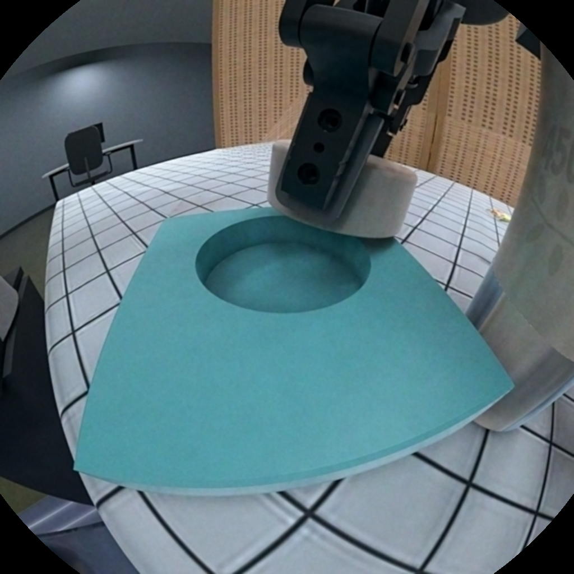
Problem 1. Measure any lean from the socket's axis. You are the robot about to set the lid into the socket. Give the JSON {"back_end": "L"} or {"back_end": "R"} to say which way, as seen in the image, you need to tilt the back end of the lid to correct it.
{"back_end": "L"}
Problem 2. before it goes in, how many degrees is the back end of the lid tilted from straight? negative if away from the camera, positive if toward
-3°
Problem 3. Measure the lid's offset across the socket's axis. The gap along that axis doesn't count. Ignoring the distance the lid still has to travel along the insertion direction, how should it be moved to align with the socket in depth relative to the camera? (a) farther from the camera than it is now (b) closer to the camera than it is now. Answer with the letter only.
b
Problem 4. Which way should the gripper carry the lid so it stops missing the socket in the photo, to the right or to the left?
It should carry it to the left.
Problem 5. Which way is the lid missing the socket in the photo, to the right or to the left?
It's missing it to the right.
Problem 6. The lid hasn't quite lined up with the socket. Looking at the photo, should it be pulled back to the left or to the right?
It should be pulled back to the left.
